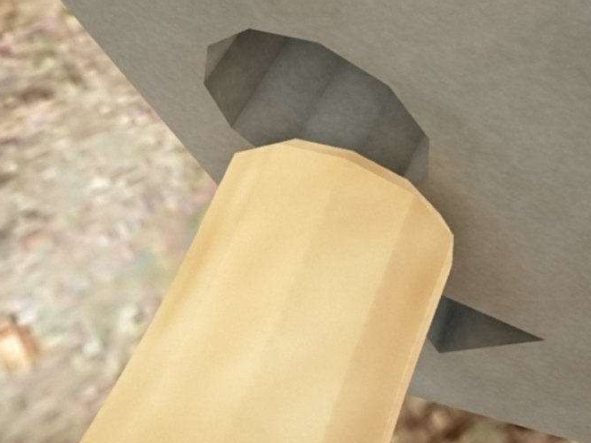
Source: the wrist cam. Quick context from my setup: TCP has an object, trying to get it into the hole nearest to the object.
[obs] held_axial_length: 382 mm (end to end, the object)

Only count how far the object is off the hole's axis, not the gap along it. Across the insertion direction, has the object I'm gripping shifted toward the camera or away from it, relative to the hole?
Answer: It has shifted away from the camera.
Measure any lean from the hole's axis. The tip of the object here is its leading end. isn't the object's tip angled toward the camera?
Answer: yes
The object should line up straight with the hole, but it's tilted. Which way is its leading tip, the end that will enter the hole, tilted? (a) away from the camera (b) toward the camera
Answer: b
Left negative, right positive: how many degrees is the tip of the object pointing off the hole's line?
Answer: -4°
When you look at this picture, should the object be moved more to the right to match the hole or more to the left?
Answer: left
